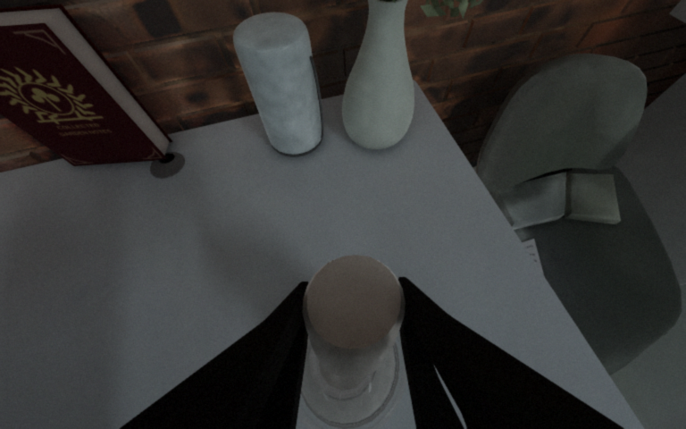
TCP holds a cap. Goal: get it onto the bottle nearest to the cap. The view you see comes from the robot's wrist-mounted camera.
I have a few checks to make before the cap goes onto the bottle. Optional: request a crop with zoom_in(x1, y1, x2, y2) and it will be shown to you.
zoom_in(280, 199, 510, 429)
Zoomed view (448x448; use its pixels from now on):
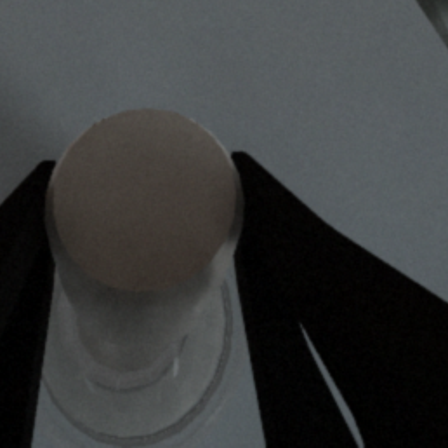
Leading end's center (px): [142, 249]
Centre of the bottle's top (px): [122, 311]
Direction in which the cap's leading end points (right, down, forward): [0.02, 0.66, 0.75]
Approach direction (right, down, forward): [0.03, 0.48, 0.88]

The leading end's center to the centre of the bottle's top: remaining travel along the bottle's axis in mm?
Unclear when looking along the axis: about 22 to 37 mm. A side view would settle it.
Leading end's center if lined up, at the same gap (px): [118, 309]
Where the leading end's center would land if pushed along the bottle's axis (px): [143, 260]

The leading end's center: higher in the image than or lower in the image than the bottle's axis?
Higher

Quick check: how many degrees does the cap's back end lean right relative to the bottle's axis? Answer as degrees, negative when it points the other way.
0.6

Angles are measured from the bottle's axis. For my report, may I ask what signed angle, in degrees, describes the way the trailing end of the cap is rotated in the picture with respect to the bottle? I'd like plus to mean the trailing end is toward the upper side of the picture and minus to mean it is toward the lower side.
+12.5°
